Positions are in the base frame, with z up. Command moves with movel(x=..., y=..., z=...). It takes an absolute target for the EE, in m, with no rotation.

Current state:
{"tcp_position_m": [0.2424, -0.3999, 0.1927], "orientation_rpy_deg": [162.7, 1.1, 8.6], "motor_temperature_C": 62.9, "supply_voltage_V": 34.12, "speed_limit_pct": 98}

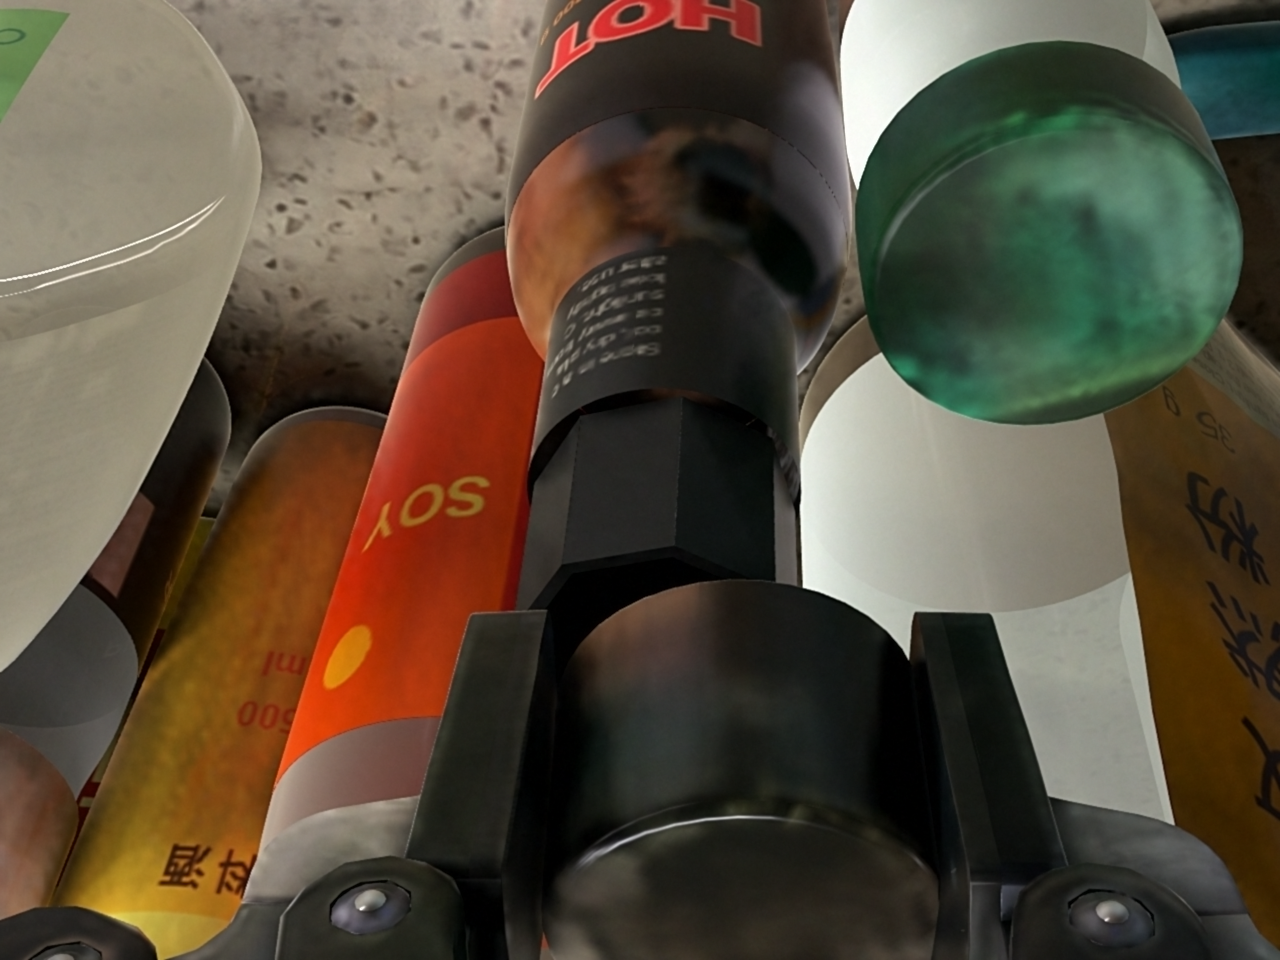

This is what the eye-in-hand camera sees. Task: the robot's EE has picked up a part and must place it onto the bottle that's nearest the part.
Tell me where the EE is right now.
[0.2424, -0.3999, 0.1927]
